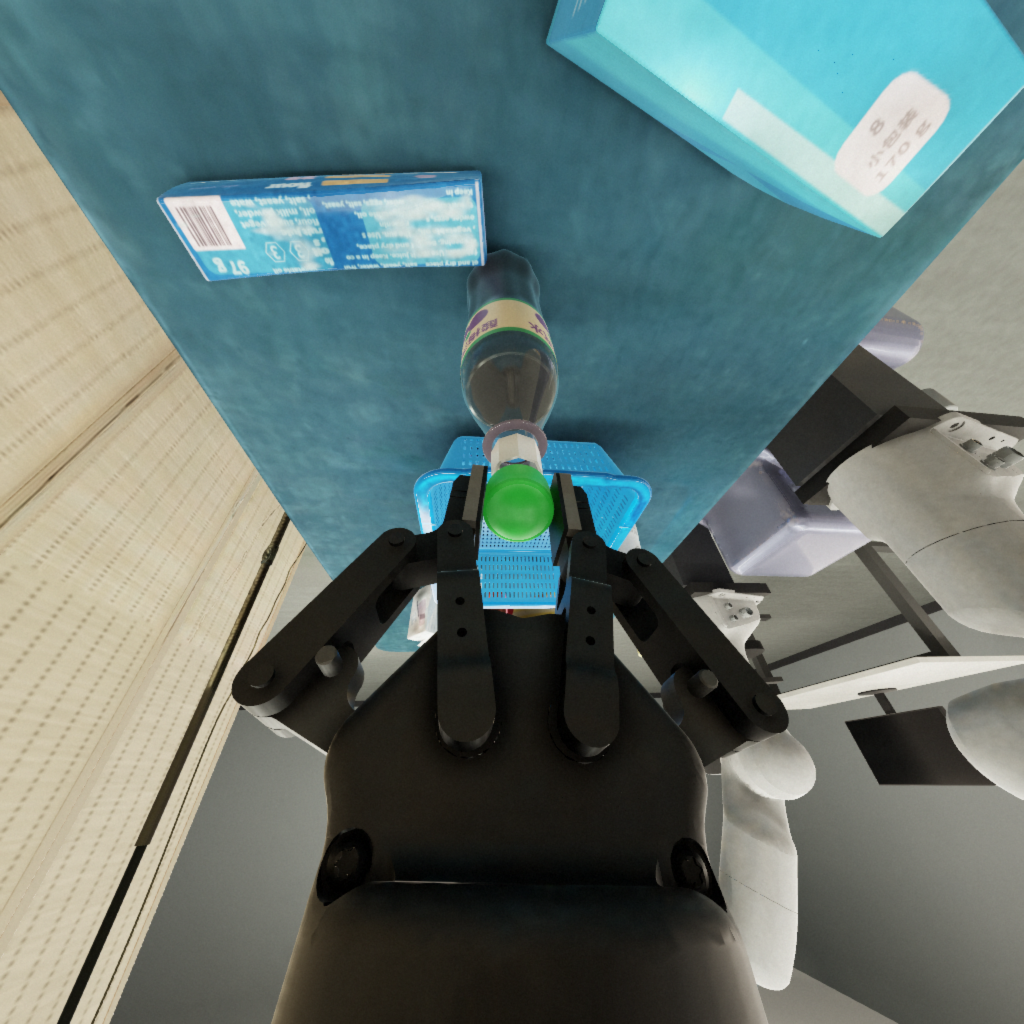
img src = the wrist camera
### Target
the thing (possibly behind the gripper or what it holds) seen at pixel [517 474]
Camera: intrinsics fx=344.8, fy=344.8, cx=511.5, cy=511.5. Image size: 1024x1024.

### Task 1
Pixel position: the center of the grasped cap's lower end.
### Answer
(517, 495)
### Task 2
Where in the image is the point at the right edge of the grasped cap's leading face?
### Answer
(549, 492)
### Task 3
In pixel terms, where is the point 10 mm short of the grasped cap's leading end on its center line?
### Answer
(518, 504)
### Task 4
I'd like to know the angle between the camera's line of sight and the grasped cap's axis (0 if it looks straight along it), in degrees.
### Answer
24
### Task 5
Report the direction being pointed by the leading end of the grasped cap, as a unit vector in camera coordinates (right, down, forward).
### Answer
[-0.01, -0.45, 0.90]
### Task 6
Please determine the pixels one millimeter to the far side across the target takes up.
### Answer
1.4
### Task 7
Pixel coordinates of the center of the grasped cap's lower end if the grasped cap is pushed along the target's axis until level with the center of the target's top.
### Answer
(516, 477)
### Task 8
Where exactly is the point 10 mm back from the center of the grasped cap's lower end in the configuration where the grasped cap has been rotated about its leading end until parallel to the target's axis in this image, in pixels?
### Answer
(518, 511)
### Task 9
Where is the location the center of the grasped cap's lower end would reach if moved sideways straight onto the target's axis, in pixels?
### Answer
(518, 492)
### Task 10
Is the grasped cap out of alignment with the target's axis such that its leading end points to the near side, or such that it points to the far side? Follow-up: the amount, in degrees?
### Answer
26° to the far side
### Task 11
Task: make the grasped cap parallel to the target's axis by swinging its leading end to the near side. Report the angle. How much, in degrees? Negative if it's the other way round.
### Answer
26
